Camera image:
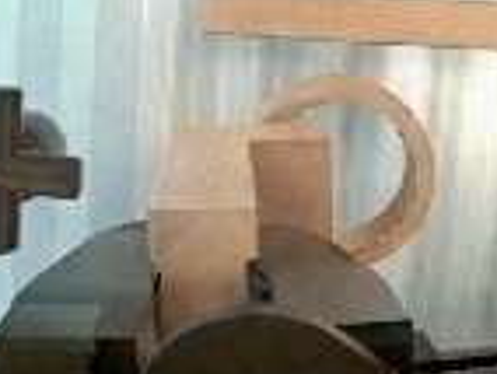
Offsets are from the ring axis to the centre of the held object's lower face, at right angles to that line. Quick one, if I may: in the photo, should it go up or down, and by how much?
Up, 2.3 mm
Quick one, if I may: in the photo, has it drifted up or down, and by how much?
Down, 2.3 mm
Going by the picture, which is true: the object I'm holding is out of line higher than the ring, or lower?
lower
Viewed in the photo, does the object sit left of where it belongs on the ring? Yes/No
Yes
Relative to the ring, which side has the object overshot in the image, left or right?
Left
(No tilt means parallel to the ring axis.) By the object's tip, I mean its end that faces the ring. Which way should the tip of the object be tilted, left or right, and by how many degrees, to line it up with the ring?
Right, 4 degrees
